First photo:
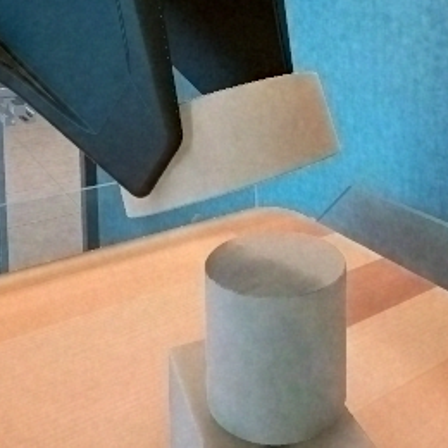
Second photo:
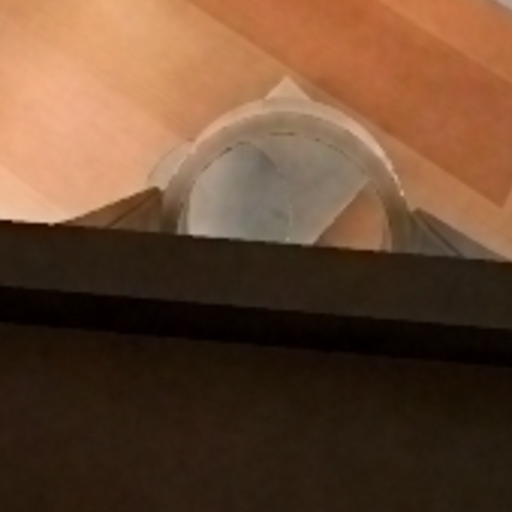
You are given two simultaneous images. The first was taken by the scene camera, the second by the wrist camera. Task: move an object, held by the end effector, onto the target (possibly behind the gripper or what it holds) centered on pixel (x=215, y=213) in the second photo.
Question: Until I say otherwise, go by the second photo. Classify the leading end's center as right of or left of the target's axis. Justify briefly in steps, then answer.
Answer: Leading end at [285, 219], target at [215, 213]
Gap along the axis ≈ 19.4 mm
Pushed straight on, it lands at [275, 229]
Its miss has a component of 60.6 px right
Scale that way ≈ 5.33 px/mm
Offset = 60.6 / 5.33 = 11.4 mm
=> Right
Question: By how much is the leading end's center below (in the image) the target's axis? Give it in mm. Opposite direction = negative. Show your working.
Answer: Leading end at [285, 219], target at [215, 213]
Gap along the axis ≈ 19.4 mm
Pushed straight on, it lands at [275, 229]
Its miss has a component of 15.6 px down in the image
Scale that way ≈ 5.78 px/mm
Offset = 15.6 / 5.78 = 2.7 mm
=> 2.7
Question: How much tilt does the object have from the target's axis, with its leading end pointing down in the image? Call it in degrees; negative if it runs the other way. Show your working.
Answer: Leading end at [285, 219]
10 mm back along its center line: [284, 237]
If it were straight, that would be at [291, 213]
The difference has a component of 23.7 px down in the image
At about 6.83 px/mm, that's 23.7 / 6.83 = 3.5 mm
Its upper end leans asin(3.5 / 10) = 20° that way, so its leading end points up in the image
=> -20
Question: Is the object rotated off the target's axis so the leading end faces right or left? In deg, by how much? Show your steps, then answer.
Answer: Leading end at [285, 219]
10 mm back along its center line: [284, 237]
If it were straight, that would be at [291, 213]
The difference has a component of 6.9 px left
At about 6.26 px/mm, that's 6.9 / 6.26 = 1.1 mm
Its upper end leans asin(1.1 / 10) = 6° that way, so its leading end points right
=> 6 degrees right
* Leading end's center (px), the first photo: [237, 182]
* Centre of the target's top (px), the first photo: [275, 259]
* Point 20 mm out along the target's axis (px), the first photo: [274, 163]
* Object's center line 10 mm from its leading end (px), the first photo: [222, 129]
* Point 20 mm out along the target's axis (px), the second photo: [218, 201]
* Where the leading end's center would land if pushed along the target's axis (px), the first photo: [238, 283]
